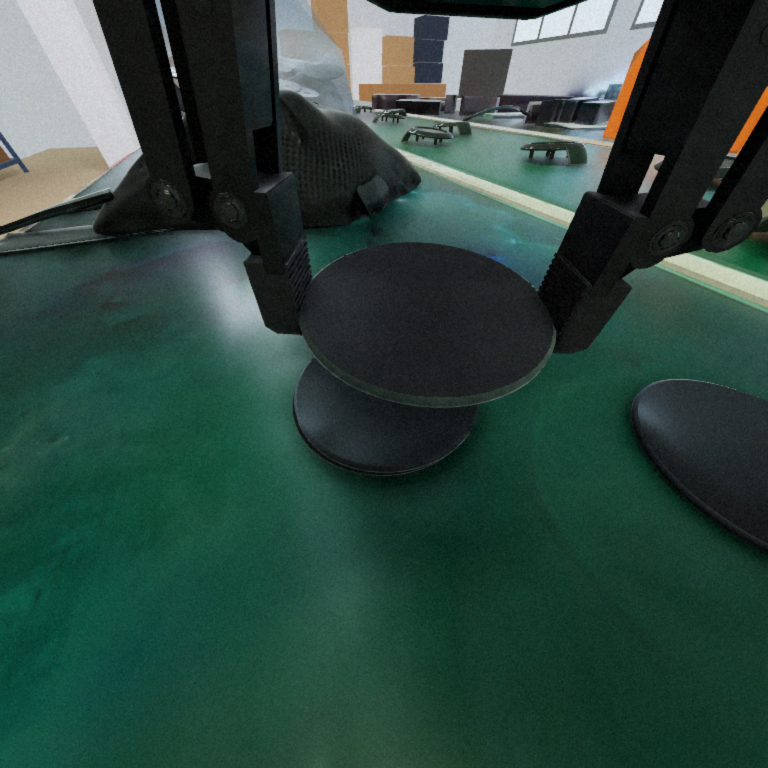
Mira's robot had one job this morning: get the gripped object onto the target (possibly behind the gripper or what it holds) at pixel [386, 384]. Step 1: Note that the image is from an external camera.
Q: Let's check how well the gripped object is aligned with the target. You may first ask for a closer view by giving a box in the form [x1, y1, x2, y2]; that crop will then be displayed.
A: [180, 130, 590, 540]
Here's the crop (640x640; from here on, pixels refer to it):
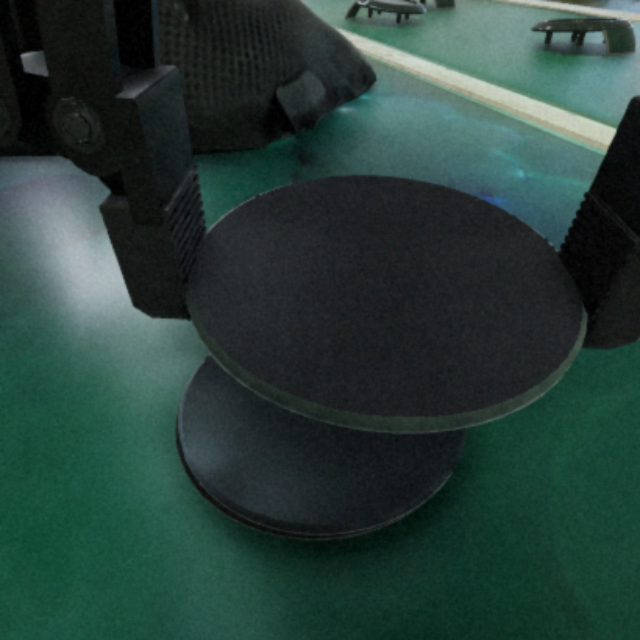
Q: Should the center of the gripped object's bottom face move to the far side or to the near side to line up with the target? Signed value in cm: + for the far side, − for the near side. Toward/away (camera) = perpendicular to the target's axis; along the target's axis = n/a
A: 0.20
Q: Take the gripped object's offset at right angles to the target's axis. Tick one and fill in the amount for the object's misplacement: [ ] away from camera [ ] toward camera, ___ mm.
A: Toward camera, 2.0 mm
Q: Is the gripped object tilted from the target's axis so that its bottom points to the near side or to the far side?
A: far side
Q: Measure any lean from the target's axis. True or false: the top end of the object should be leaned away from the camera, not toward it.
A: True
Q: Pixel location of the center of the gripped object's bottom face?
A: [381, 277]
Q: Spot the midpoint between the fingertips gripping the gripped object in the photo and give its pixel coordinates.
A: [377, 312]
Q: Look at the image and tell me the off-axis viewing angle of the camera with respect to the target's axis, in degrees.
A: 44
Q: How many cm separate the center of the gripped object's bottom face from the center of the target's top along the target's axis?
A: 3.20 cm
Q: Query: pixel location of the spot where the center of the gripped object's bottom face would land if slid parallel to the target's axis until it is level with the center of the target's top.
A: [365, 406]
